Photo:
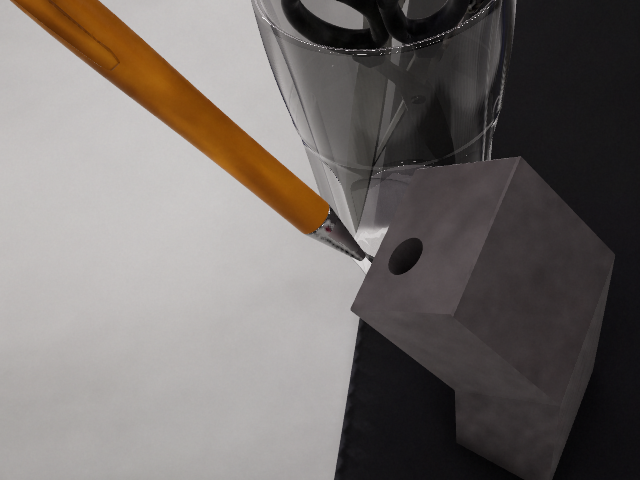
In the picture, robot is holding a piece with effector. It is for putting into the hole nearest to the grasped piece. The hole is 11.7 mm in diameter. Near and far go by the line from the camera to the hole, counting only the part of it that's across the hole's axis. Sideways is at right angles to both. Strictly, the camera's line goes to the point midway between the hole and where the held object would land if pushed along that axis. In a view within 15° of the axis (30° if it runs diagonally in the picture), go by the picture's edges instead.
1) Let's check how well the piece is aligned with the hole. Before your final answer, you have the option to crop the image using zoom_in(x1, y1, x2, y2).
zoom_in(240, 170, 450, 380)
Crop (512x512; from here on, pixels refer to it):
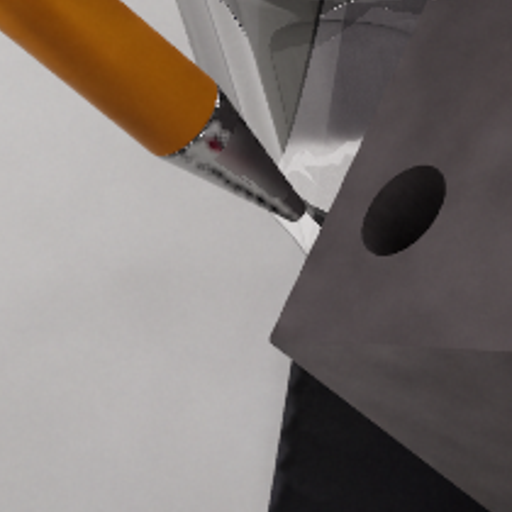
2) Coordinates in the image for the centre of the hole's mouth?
(403, 210)
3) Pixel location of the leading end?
(298, 213)
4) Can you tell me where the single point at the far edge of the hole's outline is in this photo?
(379, 191)
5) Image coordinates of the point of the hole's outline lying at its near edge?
(427, 229)
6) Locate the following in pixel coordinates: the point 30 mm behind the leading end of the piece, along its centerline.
(101, 50)
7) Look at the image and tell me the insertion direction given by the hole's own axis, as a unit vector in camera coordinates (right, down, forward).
[0.67, 0.54, 0.50]
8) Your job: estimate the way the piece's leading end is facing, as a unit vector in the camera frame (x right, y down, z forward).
[0.67, 0.55, 0.49]
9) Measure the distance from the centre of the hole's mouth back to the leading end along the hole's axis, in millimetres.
12 mm
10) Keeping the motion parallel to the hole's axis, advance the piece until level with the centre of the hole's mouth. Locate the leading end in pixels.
(369, 271)
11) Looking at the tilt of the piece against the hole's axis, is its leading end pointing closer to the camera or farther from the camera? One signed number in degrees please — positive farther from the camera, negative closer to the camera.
-1
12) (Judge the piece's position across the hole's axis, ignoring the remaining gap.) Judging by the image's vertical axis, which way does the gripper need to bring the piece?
Up
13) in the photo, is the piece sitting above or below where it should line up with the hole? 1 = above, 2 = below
2
